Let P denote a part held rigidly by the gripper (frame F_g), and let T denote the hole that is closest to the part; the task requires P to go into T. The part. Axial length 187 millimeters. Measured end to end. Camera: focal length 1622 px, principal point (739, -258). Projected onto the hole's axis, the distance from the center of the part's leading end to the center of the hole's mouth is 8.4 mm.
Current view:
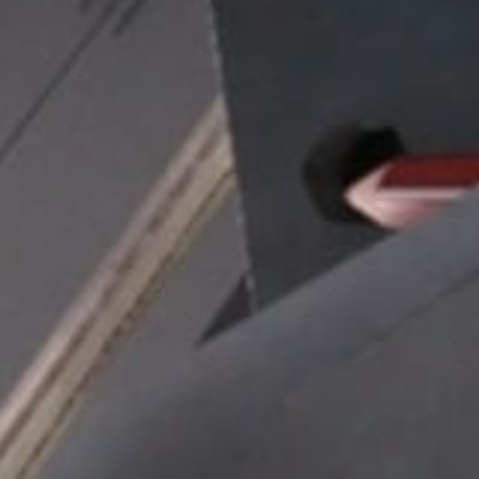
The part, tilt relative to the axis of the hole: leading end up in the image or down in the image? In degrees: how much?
0 deg
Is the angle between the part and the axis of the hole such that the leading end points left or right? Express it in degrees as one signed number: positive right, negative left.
-26
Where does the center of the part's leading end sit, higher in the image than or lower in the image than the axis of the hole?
lower
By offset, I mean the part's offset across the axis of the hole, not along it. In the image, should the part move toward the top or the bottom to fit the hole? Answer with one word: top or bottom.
top
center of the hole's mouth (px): (357, 171)
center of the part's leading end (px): (346, 194)
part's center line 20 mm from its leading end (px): (417, 194)
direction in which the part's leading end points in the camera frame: [-0.51, 0.23, 0.83]
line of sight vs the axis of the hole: 8 deg
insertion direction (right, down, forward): [-0.09, 0.27, 0.96]
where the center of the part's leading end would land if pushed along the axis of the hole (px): (357, 194)
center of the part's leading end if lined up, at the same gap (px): (345, 170)
